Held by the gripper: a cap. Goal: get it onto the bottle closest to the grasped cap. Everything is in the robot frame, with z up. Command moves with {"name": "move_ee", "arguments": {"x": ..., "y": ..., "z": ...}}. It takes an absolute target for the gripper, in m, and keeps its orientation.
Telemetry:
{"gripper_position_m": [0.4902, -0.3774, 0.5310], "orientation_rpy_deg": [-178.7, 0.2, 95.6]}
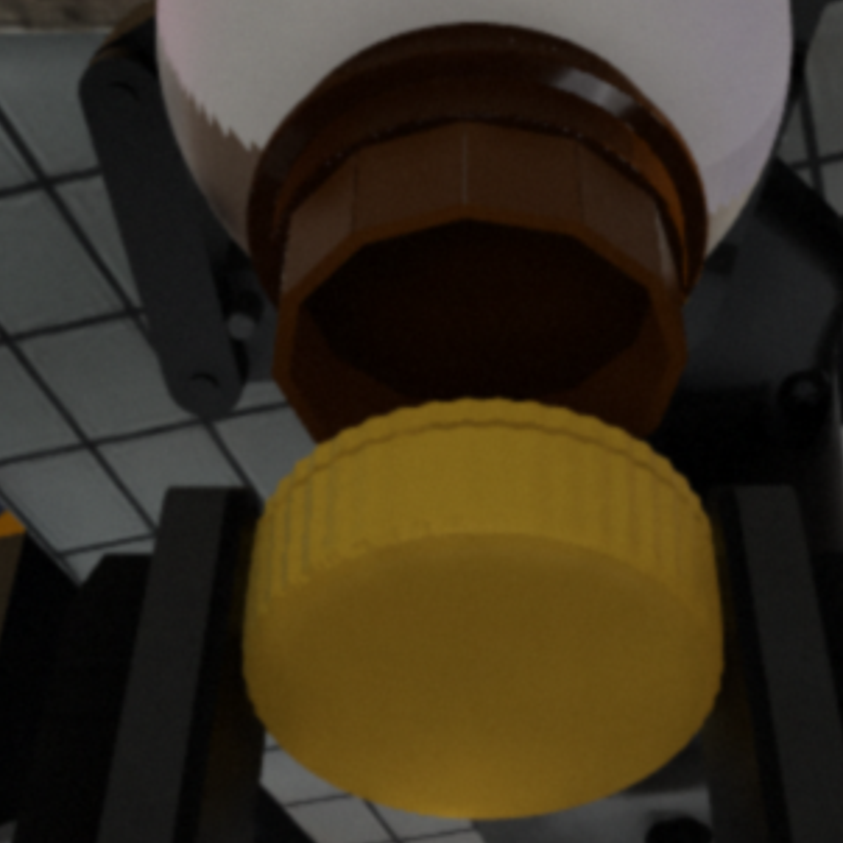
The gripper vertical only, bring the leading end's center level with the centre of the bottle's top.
{"name": "move_ee", "arguments": {"x": 0.4902, "y": -0.3774, "z": 0.5222}}
